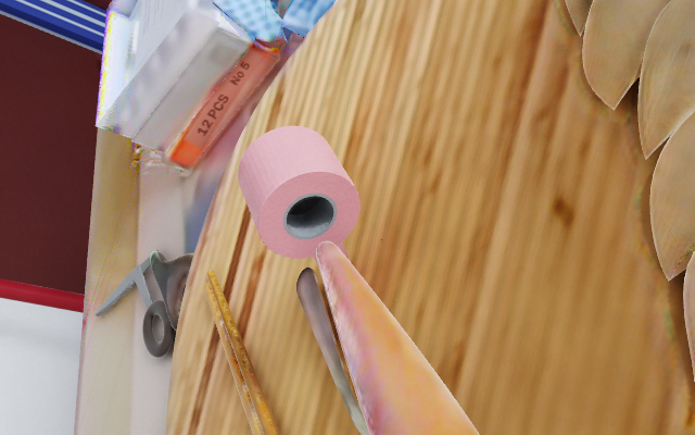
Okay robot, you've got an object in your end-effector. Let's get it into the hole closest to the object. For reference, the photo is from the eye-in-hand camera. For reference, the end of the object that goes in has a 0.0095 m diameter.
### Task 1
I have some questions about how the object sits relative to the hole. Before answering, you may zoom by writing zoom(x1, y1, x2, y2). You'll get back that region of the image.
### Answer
zoom(200, 140, 400, 340)
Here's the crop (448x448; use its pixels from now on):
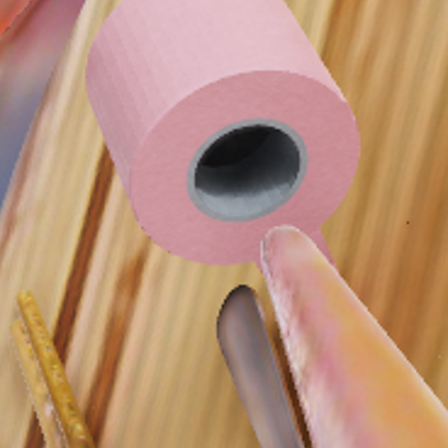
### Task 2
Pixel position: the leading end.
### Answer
(277,235)
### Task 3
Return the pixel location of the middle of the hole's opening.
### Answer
(247,171)
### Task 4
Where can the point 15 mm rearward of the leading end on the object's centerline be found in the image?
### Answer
(316,312)
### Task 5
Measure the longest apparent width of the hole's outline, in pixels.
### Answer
111
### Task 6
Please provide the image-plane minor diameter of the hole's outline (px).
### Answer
85
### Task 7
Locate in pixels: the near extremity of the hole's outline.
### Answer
(228,132)
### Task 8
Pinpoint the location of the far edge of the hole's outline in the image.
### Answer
(266,208)
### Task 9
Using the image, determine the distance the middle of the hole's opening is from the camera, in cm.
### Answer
22.2 cm
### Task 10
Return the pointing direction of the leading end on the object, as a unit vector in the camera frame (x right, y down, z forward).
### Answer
[-0.35, -0.62, 0.70]
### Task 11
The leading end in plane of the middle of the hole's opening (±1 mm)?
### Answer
No
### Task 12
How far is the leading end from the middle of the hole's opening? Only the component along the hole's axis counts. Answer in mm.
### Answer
15.1 mm
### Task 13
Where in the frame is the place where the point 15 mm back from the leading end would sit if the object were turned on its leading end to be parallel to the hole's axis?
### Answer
(313,307)
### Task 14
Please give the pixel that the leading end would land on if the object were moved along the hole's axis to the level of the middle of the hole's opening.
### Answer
(244,169)
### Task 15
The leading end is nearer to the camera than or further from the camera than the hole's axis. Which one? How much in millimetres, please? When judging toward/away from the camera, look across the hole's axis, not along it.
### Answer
0.5 mm nearer
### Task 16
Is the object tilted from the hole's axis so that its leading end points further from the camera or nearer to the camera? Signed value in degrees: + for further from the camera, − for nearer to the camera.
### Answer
-5
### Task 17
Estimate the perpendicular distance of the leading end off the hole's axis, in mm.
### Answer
0.6
